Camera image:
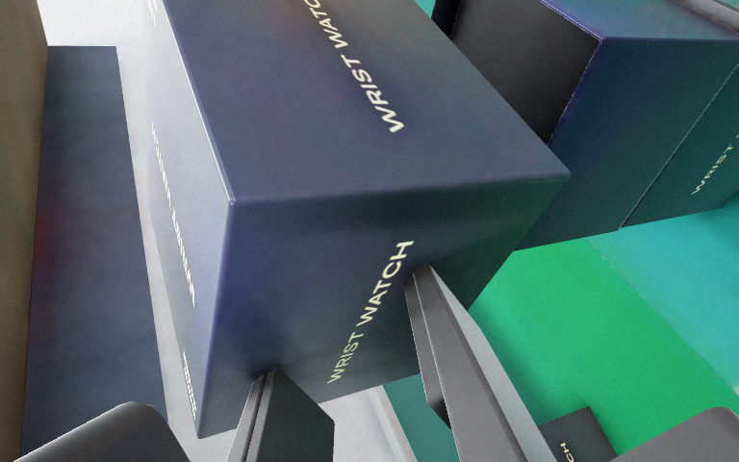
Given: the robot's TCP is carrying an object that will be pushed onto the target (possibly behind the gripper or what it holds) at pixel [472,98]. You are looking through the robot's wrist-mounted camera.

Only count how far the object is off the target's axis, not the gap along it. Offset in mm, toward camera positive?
20.2 mm
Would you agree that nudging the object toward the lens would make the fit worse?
Yes
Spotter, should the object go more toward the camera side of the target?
No
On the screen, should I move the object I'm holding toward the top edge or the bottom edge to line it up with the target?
top
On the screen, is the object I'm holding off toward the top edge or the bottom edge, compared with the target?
bottom
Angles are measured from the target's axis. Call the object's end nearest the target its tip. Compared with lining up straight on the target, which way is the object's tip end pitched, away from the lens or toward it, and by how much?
Away from the lens, 4.3°
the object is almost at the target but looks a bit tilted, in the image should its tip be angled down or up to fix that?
its tip should be angled up.
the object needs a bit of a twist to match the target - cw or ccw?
ccw
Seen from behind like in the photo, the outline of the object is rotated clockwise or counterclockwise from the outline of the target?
clockwise
